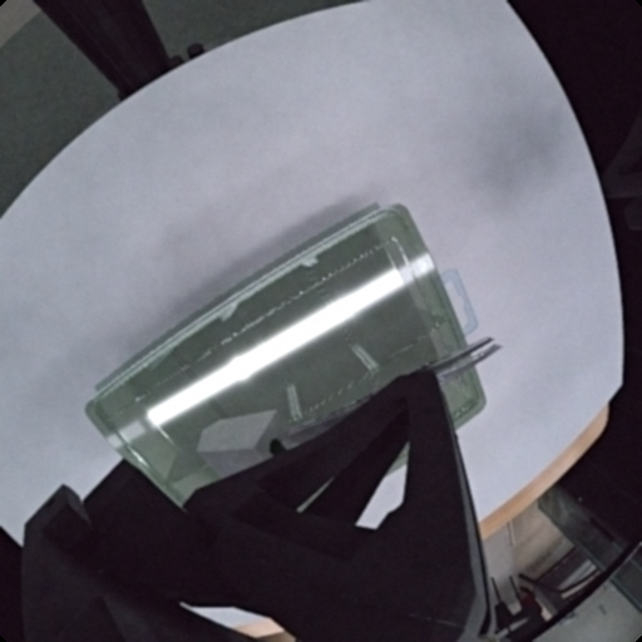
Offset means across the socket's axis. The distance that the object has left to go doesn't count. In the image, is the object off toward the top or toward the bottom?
Top
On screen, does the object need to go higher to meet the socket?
No
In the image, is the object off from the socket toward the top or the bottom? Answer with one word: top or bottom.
top
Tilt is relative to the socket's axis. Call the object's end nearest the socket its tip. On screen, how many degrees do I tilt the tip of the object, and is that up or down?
12.9°, up
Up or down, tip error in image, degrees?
Down 12.9°
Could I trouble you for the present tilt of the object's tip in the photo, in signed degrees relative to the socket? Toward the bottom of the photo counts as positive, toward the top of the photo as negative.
+12.9°
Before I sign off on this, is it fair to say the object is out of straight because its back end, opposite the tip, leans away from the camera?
Yes
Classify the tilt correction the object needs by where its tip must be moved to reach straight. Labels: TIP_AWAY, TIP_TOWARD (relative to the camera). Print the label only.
TIP_AWAY
